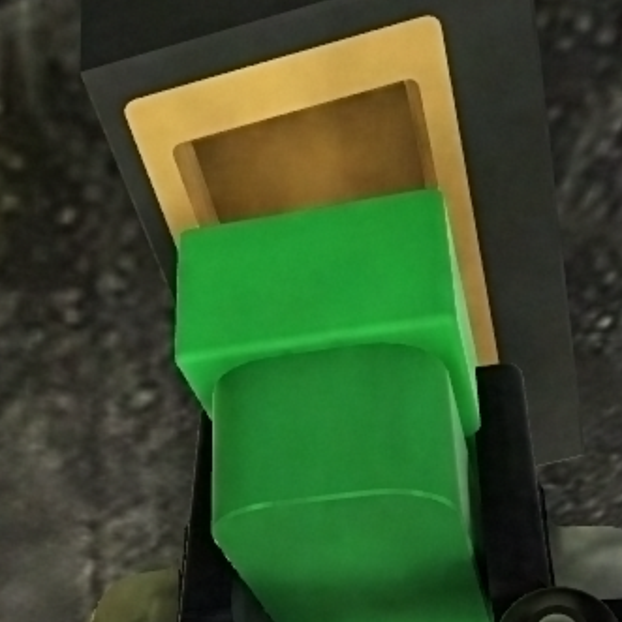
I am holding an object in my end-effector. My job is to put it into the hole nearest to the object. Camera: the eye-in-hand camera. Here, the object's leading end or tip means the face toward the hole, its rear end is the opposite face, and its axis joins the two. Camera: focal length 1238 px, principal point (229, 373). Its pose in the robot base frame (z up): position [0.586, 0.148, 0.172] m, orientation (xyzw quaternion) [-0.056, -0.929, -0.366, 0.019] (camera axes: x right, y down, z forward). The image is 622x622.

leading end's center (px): (355, 348)
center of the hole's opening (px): (343, 298)
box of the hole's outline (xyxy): [169, 76, 483, 467]
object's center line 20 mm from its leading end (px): (363, 481)
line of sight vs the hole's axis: 40°
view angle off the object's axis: 58°
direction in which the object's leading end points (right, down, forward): [0.00, -0.86, 0.52]
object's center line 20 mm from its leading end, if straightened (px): (379, 455)
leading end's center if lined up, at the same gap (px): (355, 349)
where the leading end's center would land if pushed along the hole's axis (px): (343, 297)
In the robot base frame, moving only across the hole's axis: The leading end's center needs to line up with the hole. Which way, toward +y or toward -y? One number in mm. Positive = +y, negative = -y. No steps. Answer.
0.2
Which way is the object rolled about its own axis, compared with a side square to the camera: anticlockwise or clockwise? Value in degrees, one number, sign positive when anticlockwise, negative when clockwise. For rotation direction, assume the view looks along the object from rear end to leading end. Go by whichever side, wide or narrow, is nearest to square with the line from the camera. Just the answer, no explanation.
9
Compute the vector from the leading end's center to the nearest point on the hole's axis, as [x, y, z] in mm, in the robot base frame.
[0.0, 0.2, 0.0]
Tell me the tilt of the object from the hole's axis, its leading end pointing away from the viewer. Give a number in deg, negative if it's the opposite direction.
-15
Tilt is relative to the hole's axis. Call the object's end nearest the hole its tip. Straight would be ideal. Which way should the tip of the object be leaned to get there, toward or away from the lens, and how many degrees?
Away from the lens, 15°
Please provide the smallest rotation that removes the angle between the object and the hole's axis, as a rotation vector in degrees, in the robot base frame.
[16, -6, 0]
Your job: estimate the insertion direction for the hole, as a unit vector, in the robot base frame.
[0.00, 0.00, -1.00]
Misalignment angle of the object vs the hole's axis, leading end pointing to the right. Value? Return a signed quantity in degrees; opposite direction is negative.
8
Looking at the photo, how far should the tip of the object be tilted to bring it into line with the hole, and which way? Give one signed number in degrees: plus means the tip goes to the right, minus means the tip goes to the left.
-8°
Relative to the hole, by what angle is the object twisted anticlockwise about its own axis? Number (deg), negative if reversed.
1
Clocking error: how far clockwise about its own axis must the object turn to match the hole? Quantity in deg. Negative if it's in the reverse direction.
1
